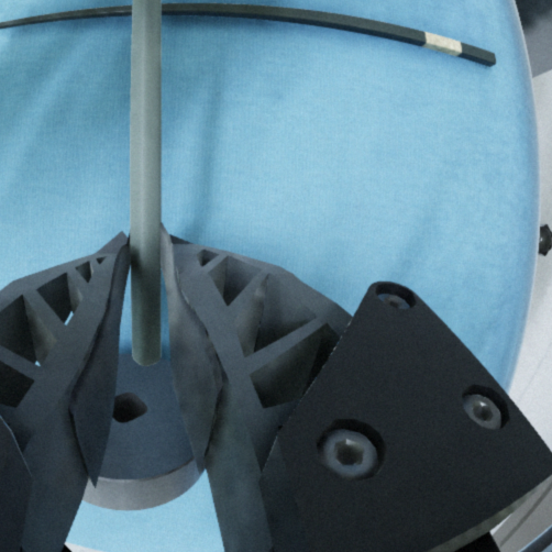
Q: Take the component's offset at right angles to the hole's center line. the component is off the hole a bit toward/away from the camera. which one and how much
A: toward, 3.3 mm
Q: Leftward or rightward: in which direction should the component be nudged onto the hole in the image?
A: Leftward
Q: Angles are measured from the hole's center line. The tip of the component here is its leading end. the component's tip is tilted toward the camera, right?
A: yes
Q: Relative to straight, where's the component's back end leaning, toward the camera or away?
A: It's leaning away from the camera.
